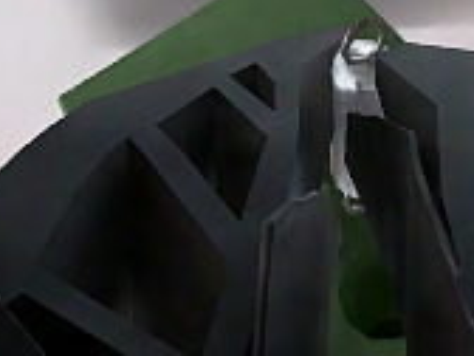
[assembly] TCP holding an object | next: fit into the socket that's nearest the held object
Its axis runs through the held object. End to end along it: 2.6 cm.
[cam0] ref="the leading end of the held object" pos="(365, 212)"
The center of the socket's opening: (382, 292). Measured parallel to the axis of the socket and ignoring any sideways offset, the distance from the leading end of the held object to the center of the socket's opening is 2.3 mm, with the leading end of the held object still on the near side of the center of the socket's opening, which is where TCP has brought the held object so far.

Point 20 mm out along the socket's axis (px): (363, 185)
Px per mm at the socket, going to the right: 9.4
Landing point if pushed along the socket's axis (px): (367, 223)
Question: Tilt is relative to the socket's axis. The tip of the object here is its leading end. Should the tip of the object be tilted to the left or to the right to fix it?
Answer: The tip should be tilted to the right.
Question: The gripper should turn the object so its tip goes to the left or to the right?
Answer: So the tip goes to the right.
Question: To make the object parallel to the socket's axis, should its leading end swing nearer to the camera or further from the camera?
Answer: Further
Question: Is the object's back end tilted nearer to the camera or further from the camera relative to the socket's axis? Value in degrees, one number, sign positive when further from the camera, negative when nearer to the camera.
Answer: +11.5
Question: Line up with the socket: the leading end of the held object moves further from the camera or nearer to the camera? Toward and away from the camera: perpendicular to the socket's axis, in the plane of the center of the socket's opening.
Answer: Nearer
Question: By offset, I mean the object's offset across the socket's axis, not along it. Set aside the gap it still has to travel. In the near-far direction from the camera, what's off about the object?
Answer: It's too far from the camera.
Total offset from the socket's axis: 8 mm
